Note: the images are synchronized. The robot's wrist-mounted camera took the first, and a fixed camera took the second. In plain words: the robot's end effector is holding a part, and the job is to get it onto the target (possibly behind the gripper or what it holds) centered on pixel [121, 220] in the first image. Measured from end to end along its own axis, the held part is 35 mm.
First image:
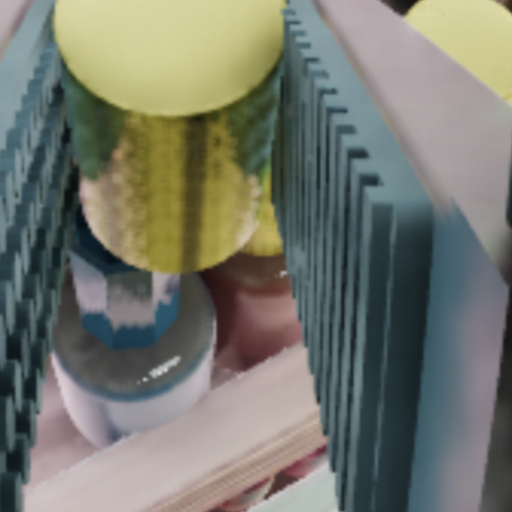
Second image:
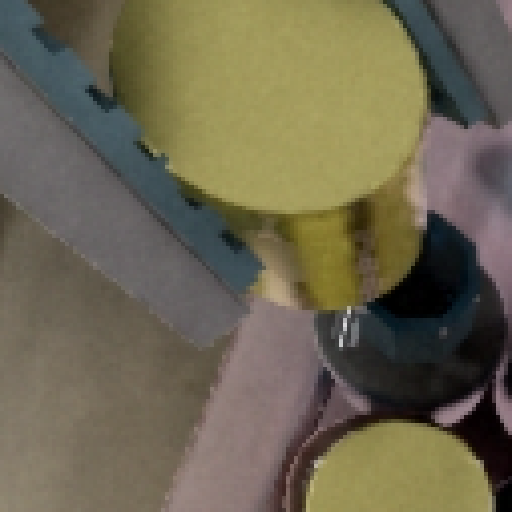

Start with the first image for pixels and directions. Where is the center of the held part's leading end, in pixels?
(173,190)
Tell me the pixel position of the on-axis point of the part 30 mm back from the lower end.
(171,46)
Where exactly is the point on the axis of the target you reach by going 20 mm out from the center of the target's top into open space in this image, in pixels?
(115,148)
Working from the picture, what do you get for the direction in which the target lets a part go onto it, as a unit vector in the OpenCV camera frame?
[0.02, 0.26, 0.97]
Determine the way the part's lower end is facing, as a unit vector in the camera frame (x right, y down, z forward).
[0.03, 0.25, 0.97]
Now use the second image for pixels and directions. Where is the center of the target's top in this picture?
(414,269)
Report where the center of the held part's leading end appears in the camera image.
(315,212)
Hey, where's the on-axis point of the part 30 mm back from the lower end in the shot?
(283,103)
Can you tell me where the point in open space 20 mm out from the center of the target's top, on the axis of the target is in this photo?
(414,229)
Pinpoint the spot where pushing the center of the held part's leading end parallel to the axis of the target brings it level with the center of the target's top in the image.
(330,260)
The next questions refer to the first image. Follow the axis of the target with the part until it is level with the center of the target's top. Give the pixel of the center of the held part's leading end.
(172,265)
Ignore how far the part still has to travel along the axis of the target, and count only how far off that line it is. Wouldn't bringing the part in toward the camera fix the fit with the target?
No
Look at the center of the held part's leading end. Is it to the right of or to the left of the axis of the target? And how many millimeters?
Right, 6 mm
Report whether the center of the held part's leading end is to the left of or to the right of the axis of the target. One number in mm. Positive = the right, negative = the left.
6
